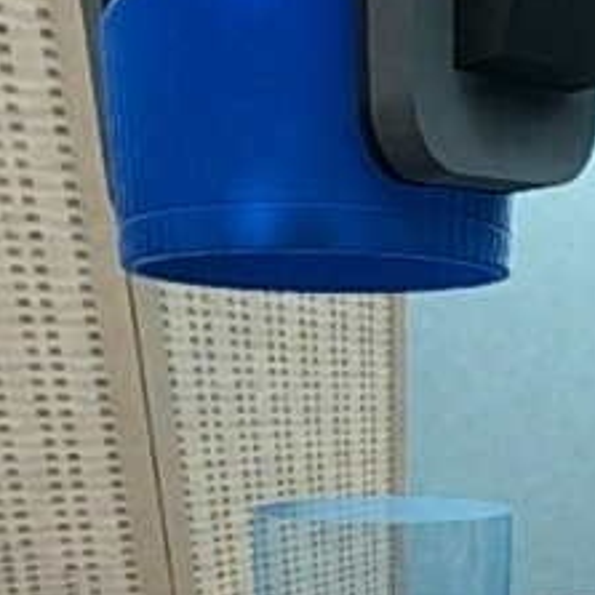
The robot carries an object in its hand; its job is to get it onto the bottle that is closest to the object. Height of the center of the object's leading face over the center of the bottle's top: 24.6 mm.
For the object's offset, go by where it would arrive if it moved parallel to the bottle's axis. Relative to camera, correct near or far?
Far

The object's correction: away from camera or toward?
Away from the camera.

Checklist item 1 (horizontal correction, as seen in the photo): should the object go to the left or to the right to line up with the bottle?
Right

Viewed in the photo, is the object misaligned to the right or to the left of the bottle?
Left

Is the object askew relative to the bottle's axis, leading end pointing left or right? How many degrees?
1.1° left

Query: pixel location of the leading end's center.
[318, 276]

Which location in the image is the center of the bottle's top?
[382, 506]

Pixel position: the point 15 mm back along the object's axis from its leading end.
[315, 101]

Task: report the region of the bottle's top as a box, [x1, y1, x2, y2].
[253, 494, 513, 522]

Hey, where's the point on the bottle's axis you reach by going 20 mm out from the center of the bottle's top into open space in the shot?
[381, 333]

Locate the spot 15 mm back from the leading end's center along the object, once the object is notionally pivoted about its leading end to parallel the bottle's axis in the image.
[312, 102]

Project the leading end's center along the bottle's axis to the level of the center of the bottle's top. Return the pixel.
[325, 517]
